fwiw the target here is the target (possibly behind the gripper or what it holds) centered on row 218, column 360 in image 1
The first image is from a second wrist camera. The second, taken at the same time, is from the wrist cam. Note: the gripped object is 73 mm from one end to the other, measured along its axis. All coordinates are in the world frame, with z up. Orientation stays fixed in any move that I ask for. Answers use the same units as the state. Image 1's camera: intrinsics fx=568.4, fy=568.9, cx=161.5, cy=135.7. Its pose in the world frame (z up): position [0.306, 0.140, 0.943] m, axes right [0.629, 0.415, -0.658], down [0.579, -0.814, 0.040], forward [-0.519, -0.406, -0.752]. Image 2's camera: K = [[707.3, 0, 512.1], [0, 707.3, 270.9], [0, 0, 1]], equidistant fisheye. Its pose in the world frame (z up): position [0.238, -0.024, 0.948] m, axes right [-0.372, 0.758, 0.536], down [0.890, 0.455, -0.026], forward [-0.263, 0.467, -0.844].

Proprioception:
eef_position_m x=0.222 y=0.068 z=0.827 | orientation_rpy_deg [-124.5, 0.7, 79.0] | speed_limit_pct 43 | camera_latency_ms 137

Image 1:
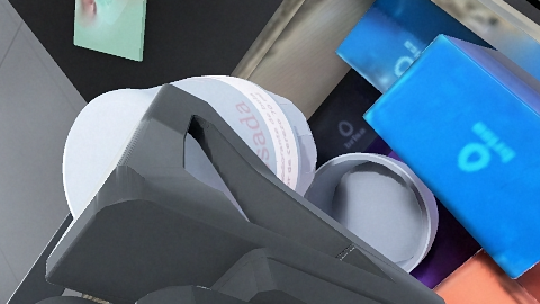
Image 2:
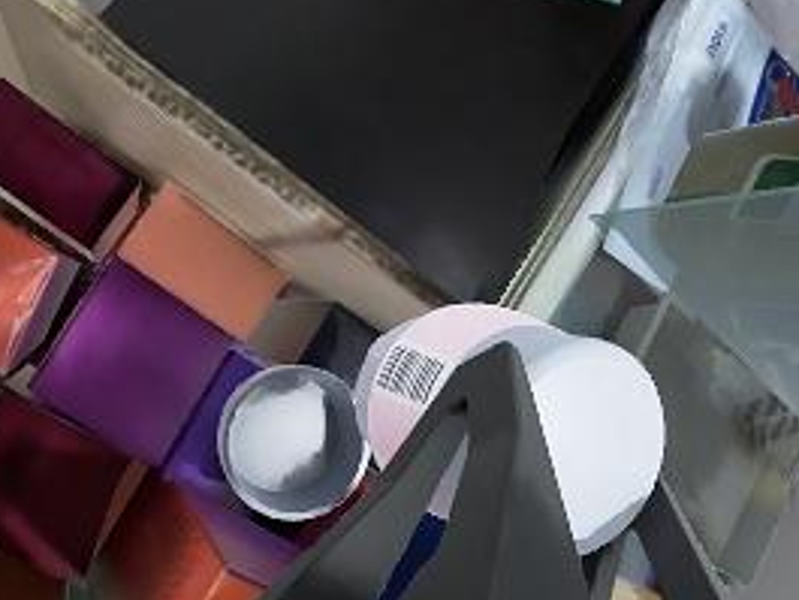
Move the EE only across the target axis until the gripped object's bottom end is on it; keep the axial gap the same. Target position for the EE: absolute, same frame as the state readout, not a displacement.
x=0.253 y=0.055 z=0.827

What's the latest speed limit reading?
43%
